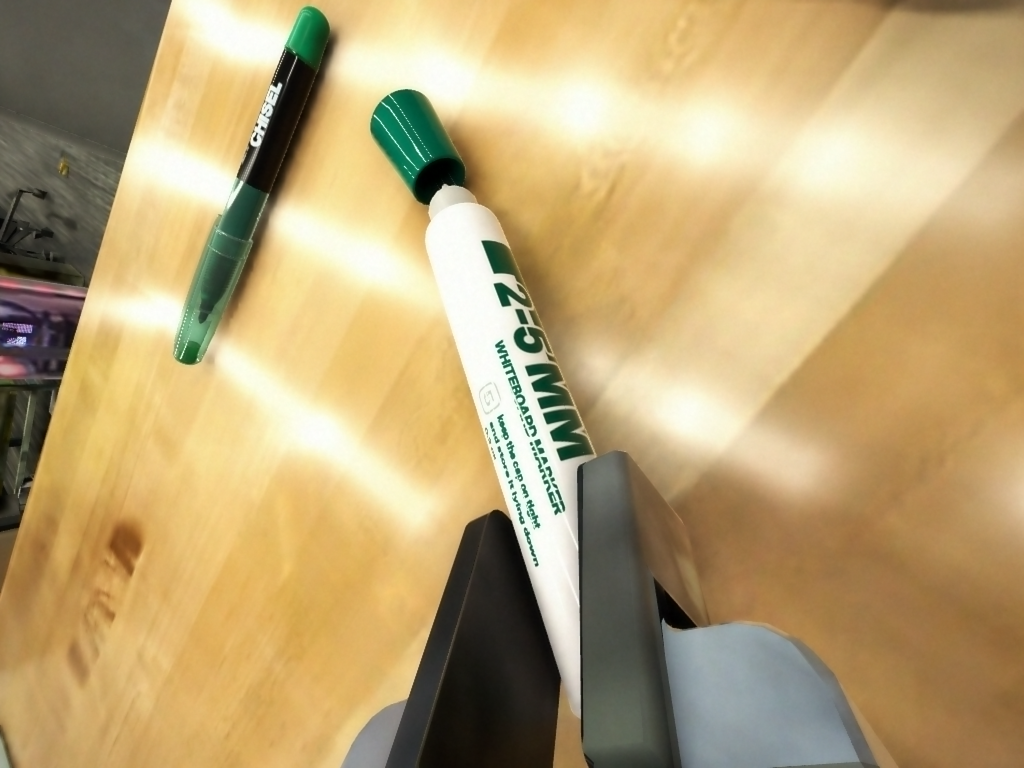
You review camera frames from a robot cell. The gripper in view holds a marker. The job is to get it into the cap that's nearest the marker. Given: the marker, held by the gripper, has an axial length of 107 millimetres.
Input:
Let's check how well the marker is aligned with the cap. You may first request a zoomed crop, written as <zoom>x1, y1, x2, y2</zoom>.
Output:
<zoom>350, 90, 580, 320</zoom>
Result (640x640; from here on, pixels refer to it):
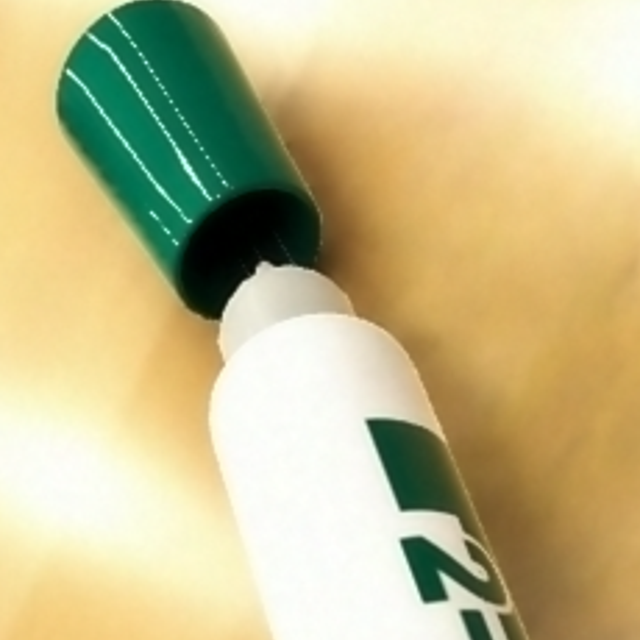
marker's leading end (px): [263, 266]
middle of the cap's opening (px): [250, 256]
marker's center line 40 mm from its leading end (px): [399, 637]
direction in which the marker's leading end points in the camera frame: [-0.31, -0.87, 0.37]
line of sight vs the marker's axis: 41°
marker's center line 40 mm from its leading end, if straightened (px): [493, 627]
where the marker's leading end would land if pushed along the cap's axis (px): [242, 233]

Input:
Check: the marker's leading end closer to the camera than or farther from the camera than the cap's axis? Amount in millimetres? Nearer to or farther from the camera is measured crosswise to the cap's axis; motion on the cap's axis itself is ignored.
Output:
closer, 2.8 mm

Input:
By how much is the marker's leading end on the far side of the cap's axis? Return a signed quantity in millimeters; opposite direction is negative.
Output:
-2.8

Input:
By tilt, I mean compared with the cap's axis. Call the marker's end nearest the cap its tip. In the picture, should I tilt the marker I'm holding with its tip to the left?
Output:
Yes

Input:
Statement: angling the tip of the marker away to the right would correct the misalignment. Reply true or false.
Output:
false

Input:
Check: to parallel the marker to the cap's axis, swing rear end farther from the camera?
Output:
yes

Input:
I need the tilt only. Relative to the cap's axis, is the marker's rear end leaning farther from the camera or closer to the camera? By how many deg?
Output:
closer, 9°
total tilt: 13°
